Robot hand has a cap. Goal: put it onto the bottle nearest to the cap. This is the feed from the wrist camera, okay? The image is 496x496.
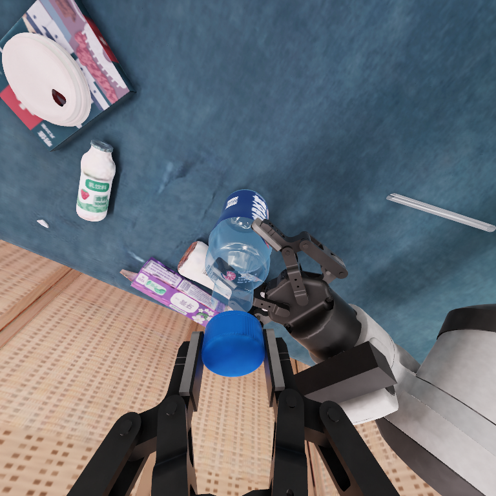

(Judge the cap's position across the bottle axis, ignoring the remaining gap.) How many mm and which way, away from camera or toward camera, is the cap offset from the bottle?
2.7 mm away from the camera.
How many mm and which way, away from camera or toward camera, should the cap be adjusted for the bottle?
2.7 mm toward the camera.
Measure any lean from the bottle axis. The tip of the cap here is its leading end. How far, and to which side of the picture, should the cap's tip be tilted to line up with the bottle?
4° to the right
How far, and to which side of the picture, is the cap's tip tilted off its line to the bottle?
4° to the left
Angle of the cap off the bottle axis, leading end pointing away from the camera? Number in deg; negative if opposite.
9
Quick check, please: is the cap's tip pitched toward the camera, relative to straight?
No
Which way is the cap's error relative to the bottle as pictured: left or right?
Right
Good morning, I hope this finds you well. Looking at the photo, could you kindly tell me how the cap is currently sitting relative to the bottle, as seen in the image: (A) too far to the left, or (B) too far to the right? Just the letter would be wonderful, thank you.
B
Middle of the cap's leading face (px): [233, 332]
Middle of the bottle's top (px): [231, 302]
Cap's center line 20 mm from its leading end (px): [233, 357]
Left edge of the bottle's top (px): [210, 299]
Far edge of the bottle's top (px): [230, 315]
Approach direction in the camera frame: [0.05, -0.55, 0.83]
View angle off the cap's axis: 47 deg
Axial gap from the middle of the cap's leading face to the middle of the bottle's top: 24.4 mm
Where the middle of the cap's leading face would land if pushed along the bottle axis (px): [236, 305]
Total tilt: 10 deg
